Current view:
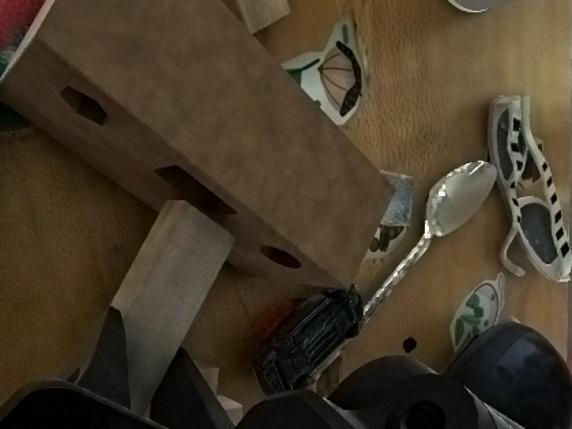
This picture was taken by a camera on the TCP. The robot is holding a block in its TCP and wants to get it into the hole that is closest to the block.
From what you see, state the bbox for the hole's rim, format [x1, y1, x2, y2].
[151, 164, 239, 215]
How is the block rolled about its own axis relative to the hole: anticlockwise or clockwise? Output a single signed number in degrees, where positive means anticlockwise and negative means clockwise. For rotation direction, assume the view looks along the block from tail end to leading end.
1
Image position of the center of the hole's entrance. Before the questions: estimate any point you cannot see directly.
[195, 192]
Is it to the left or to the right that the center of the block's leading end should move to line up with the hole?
left
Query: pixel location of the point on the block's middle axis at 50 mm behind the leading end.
[133, 346]
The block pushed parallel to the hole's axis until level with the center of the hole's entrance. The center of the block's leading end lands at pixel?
[205, 211]
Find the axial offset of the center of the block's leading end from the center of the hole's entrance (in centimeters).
0.31 cm
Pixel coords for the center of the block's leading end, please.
[201, 219]
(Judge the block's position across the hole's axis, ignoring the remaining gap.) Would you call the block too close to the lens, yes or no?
No
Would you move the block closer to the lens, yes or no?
Yes
